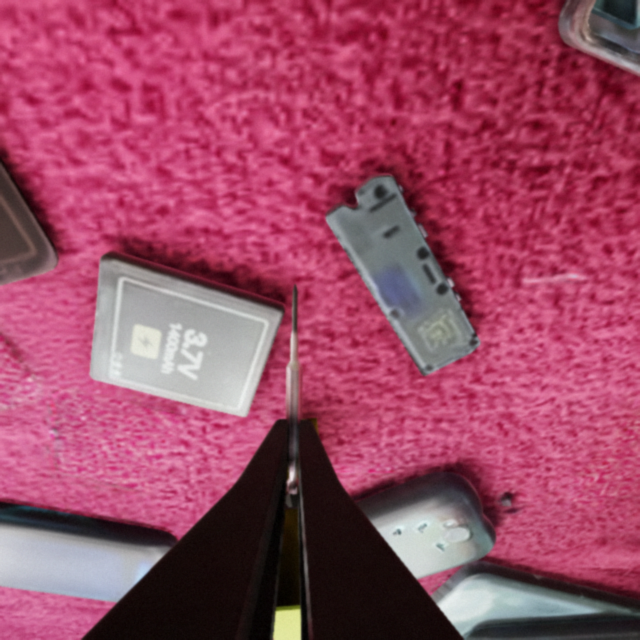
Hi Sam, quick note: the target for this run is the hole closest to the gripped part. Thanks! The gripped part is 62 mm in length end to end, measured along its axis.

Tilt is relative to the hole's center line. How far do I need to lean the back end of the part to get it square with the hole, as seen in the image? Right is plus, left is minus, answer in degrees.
-9.8°
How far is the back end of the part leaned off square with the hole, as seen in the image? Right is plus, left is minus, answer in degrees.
9.8°
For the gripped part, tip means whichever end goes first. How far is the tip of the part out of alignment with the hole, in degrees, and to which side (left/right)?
9.8 degrees, left
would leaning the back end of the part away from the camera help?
no
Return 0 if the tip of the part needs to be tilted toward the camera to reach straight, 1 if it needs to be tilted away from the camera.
1
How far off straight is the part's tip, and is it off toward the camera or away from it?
13.3°, toward the camera
